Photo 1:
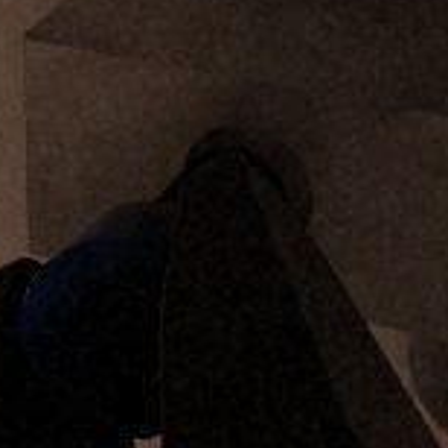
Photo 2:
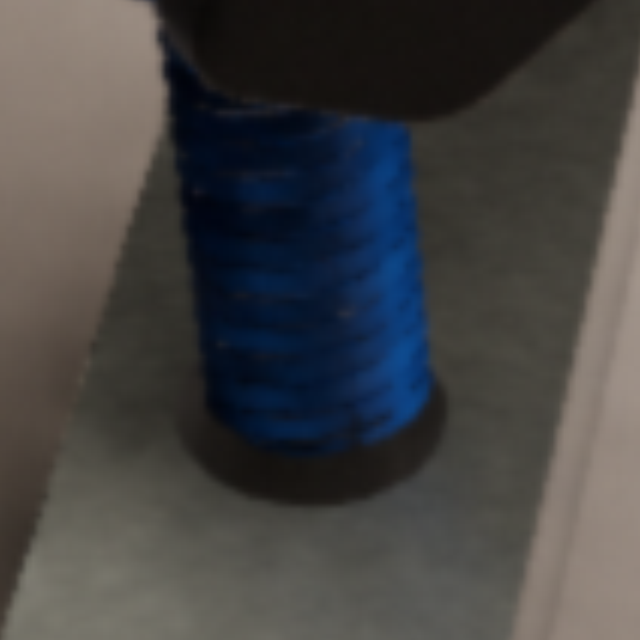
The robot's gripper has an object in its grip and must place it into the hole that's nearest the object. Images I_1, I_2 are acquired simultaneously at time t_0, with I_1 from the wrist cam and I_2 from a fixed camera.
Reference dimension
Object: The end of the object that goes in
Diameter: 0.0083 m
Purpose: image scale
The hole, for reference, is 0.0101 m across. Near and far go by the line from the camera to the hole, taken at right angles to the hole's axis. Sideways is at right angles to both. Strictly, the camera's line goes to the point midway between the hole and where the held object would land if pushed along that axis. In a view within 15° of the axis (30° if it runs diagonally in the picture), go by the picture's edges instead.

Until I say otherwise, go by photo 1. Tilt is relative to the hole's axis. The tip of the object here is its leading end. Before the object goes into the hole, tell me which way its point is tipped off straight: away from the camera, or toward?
Away

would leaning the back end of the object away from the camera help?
yes
